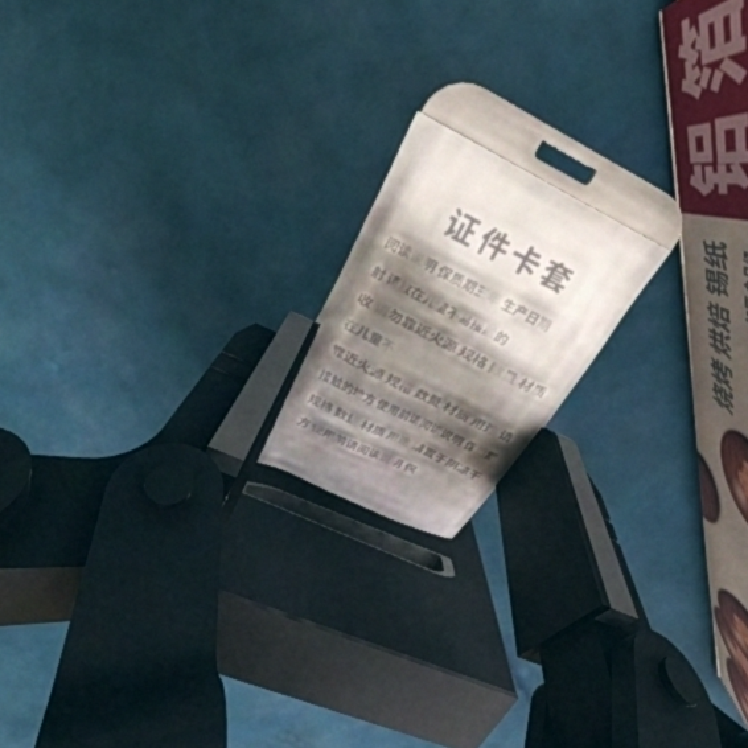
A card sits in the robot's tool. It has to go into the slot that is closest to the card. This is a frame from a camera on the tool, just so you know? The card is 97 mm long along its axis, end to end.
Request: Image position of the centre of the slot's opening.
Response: (348, 527)
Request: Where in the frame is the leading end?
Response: (355, 501)
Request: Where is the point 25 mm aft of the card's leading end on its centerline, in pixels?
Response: (399, 428)
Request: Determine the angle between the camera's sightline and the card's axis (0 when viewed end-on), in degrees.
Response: 46.9
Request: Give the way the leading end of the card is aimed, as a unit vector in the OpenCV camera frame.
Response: [-0.44, 0.84, 0.31]
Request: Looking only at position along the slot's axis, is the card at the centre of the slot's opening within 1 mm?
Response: No
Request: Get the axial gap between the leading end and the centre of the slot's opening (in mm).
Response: 12.8
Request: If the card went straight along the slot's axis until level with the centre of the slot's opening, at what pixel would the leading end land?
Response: (334, 537)
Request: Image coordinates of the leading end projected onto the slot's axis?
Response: (368, 492)
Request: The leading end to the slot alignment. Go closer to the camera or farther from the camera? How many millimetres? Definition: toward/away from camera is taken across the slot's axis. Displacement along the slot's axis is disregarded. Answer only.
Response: 5.9 mm farther
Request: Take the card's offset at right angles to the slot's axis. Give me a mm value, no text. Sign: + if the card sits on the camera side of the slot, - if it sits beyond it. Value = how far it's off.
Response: 5.9
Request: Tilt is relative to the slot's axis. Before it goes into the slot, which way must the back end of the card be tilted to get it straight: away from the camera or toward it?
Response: The back end must be tilted 4.7° away from the camera.
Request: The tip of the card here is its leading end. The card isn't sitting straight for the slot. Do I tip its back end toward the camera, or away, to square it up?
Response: Away
